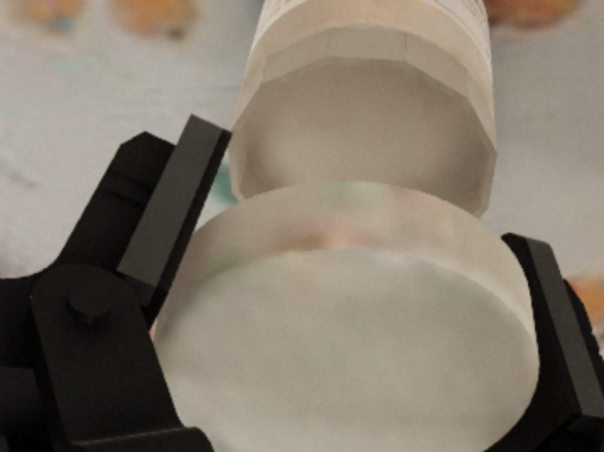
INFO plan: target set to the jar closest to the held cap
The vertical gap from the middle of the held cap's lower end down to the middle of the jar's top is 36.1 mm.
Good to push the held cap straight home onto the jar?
Not yet. Tilt the held cap's rear end 4° left, pivoting on its leading end. Then guide it straight on.

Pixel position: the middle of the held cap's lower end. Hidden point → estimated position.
x=346, y=319

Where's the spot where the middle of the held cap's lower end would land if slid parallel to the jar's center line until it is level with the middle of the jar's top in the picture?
x=361, y=170

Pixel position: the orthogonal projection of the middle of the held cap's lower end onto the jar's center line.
x=345, y=322
